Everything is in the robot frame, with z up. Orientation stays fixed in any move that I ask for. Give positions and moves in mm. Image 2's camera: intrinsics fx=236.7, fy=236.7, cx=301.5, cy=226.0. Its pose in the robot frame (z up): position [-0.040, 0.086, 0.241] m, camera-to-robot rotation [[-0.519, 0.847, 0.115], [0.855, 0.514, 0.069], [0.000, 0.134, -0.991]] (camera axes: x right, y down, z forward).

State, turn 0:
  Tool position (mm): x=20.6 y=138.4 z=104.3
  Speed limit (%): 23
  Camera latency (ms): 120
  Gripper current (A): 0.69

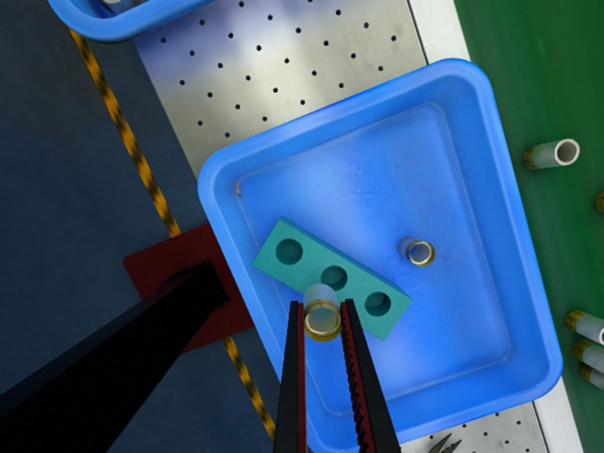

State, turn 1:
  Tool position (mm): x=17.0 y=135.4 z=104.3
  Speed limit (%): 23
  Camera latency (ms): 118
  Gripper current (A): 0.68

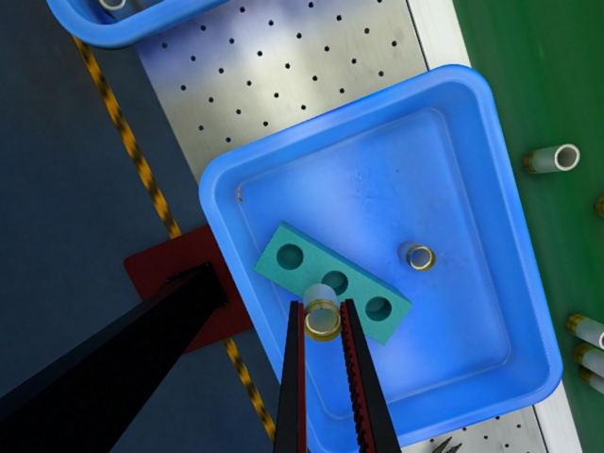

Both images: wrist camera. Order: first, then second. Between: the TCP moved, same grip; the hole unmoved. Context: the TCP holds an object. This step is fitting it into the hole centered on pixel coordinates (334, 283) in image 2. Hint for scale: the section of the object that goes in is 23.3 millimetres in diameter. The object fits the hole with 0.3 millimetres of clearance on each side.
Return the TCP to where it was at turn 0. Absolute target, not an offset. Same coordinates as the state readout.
x=20.6 y=138.4 z=104.3

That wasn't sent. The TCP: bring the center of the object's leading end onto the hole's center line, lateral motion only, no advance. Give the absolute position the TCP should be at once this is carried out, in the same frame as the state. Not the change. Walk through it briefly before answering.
Now at x=17.0 y=135.4 z=104.3
Move by x=-3.9 y=17.2 z=0.0
x: 17.0 - 3.9 = 13.1
y: 135.4 + 17.2 = 152.6
z: 104.3 + 0.0 = 104.3
Answer: x=13.1 y=152.6 z=104.3
